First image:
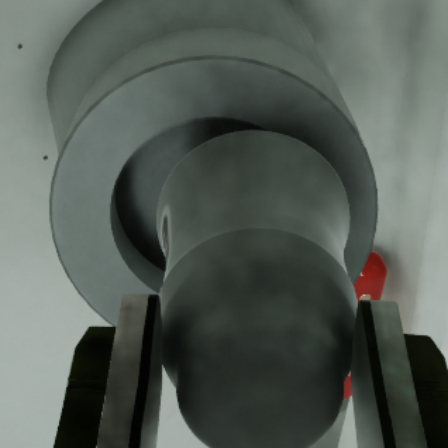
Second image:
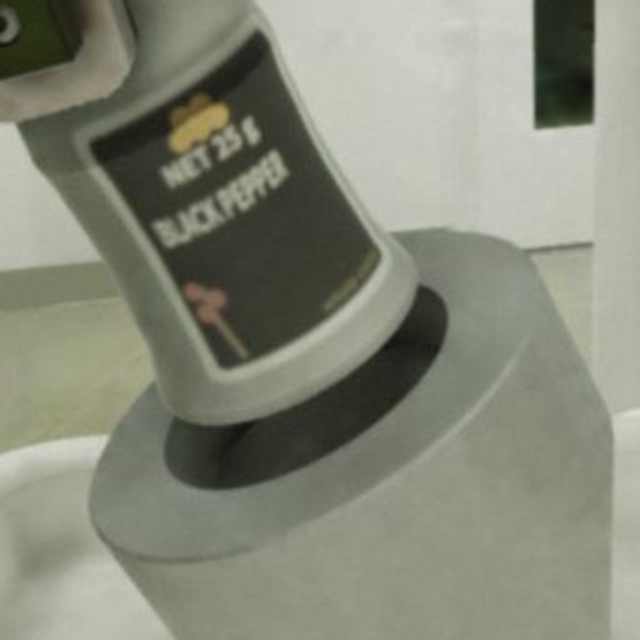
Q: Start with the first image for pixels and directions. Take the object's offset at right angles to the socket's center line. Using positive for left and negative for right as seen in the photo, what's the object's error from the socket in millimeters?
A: -9 mm
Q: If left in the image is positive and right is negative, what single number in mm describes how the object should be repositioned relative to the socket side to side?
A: +9 mm
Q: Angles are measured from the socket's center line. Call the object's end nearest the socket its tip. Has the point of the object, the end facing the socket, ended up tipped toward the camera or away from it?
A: Toward the camera
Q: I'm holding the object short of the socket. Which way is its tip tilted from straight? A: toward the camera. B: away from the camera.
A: A
